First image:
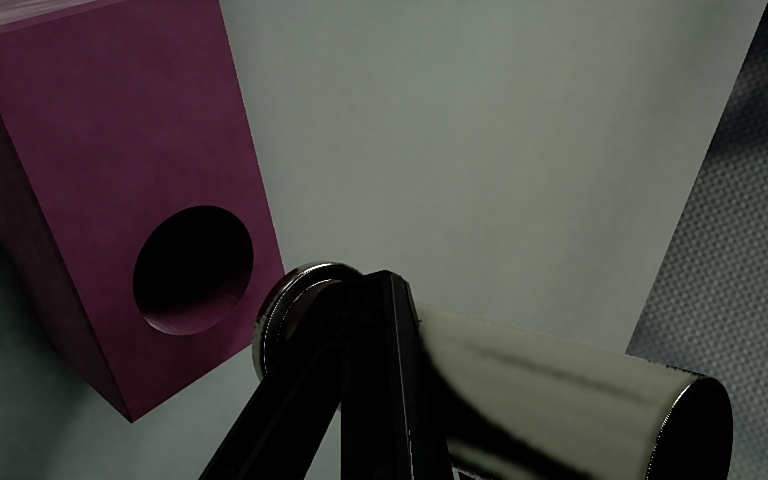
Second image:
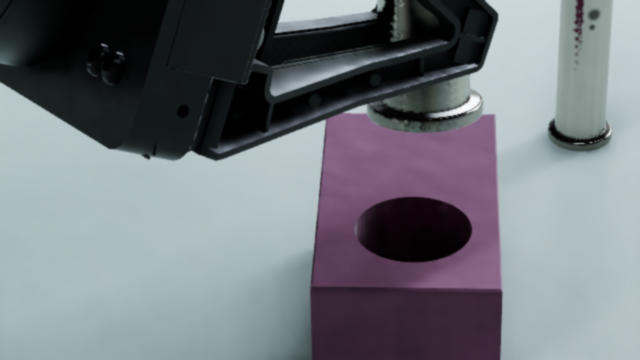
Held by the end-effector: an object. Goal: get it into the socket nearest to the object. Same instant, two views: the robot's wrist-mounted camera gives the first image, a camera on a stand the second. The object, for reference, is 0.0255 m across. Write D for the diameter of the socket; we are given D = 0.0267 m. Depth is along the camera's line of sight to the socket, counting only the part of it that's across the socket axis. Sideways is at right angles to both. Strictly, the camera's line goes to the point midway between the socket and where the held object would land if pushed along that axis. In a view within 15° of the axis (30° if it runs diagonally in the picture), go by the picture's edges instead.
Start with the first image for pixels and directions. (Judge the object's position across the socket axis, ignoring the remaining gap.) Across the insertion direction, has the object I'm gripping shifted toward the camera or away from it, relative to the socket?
It has shifted away from the camera.
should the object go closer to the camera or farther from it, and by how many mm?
closer to the camera, 3.4 mm
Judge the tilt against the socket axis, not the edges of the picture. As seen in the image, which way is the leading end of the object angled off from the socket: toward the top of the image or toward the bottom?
bottom
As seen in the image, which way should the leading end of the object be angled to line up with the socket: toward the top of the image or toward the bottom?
top
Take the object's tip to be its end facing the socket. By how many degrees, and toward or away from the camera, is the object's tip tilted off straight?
10 degrees, away from the camera.
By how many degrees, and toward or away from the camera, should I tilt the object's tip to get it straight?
10 degrees, toward the camera.
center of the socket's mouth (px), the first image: (197, 271)
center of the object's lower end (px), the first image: (315, 333)
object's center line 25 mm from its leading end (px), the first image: (418, 371)
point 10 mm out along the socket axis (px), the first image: (226, 287)
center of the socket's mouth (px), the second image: (413, 228)
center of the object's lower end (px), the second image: (424, 113)
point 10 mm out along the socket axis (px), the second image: (413, 192)
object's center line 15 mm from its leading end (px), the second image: (423, 48)
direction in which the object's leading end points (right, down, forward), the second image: [0.03, 0.93, 0.37]
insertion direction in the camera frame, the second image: [0.02, 0.84, 0.54]
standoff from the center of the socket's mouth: 32.2 mm
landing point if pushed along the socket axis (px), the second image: (424, 235)
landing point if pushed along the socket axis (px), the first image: (210, 275)
